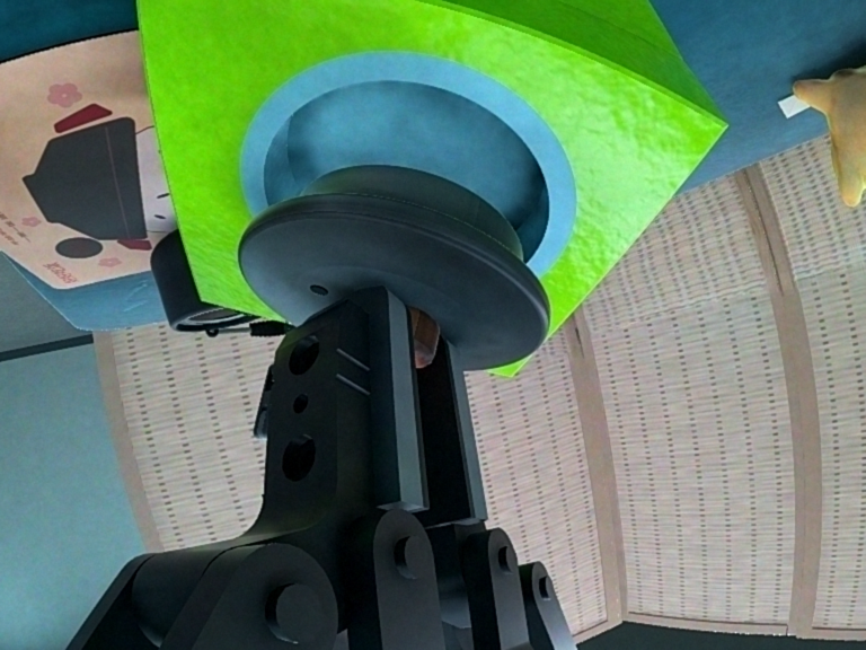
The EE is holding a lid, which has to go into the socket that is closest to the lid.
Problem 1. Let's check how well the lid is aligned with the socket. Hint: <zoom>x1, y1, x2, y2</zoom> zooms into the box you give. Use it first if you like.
<zoom>220, 0, 750, 530</zoom>
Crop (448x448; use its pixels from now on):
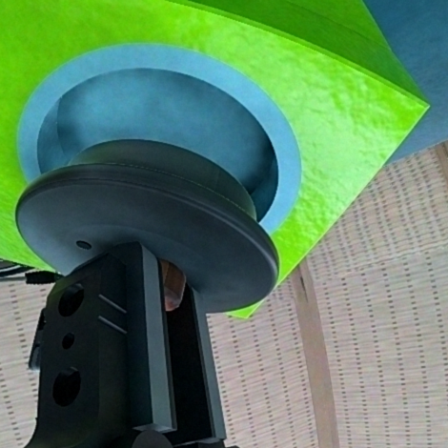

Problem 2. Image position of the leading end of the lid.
(157, 208)

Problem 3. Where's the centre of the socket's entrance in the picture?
(153, 179)

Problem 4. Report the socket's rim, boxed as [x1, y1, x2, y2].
[37, 67, 277, 253]

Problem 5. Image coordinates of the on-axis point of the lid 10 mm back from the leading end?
(147, 242)

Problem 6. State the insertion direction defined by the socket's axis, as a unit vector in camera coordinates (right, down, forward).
[0.13, -0.83, 0.54]

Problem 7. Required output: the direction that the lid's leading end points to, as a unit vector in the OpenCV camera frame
[0.21, -0.89, 0.40]

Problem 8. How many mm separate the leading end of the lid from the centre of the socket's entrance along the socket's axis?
7 mm

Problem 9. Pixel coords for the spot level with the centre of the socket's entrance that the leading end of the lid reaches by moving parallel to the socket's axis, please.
(161, 188)

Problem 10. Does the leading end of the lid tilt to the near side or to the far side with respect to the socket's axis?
Near side

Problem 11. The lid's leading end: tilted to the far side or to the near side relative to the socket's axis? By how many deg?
Near side, 9.7 deg

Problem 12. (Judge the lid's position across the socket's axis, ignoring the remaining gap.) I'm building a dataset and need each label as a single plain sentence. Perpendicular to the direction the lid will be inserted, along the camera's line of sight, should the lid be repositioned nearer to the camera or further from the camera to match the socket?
It should be repositioned nearer to the camera.

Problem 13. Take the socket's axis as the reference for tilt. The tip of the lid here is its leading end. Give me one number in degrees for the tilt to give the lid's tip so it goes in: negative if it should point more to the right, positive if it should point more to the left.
+2.5°

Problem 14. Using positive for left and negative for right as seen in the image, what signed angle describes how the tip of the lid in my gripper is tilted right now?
-2.5°
